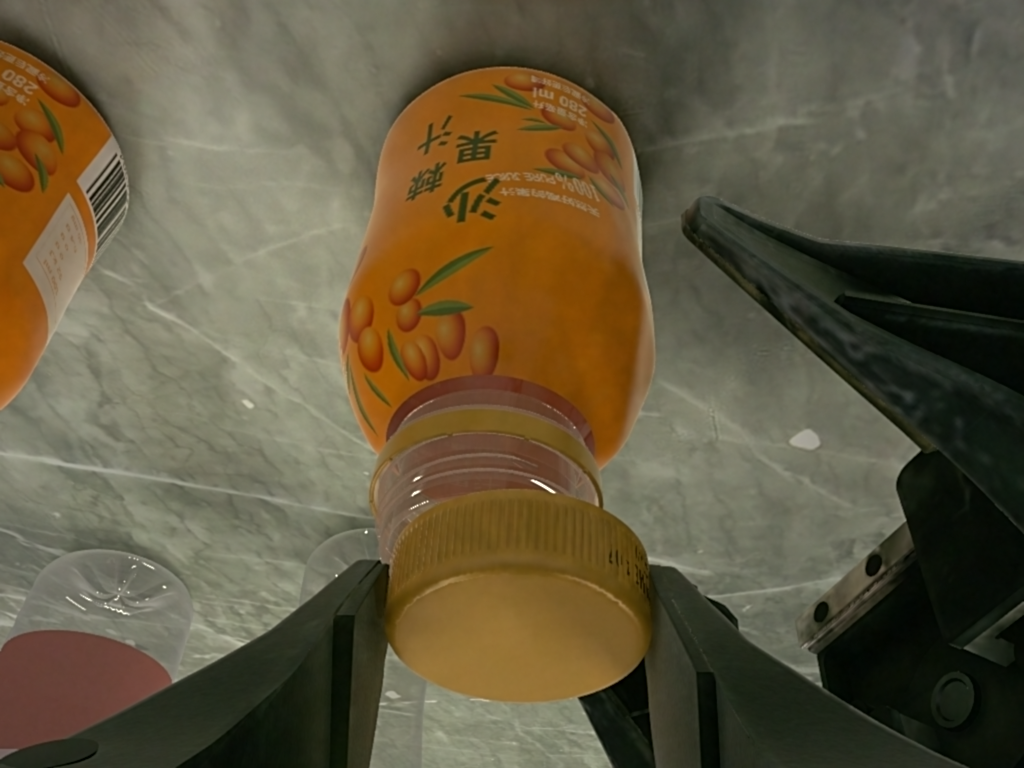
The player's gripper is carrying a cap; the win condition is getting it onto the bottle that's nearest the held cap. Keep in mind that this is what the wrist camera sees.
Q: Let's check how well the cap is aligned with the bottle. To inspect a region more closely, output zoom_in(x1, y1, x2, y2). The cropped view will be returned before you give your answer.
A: zoom_in(210, 220, 710, 720)
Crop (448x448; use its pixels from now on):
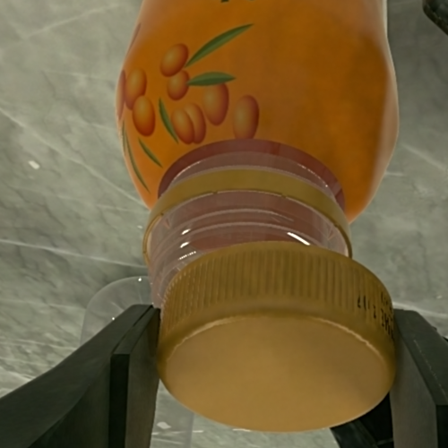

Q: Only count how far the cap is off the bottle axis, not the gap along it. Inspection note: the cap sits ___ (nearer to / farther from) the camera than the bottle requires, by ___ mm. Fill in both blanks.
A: Nearer to, 4.1 mm

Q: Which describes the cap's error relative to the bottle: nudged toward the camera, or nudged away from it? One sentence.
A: It's nudged toward the camera.

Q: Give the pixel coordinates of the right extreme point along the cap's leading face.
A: (391,319)

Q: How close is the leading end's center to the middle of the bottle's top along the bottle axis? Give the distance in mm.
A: 4.5 mm

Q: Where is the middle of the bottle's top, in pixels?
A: (244,303)

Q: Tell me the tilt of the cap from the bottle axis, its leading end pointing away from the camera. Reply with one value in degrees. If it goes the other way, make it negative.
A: 1.0

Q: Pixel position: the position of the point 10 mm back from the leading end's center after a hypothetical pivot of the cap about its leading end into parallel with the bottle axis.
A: (275,364)

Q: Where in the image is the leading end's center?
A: (277,313)

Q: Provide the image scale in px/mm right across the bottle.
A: 5.4

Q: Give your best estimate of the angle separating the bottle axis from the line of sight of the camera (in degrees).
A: 56.0°

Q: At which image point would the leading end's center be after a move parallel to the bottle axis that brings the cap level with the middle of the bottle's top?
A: (278,292)

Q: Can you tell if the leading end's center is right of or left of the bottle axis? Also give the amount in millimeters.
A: right, 6.1 mm

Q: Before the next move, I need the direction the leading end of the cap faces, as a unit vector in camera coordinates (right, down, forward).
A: [0.04, -0.69, 0.72]
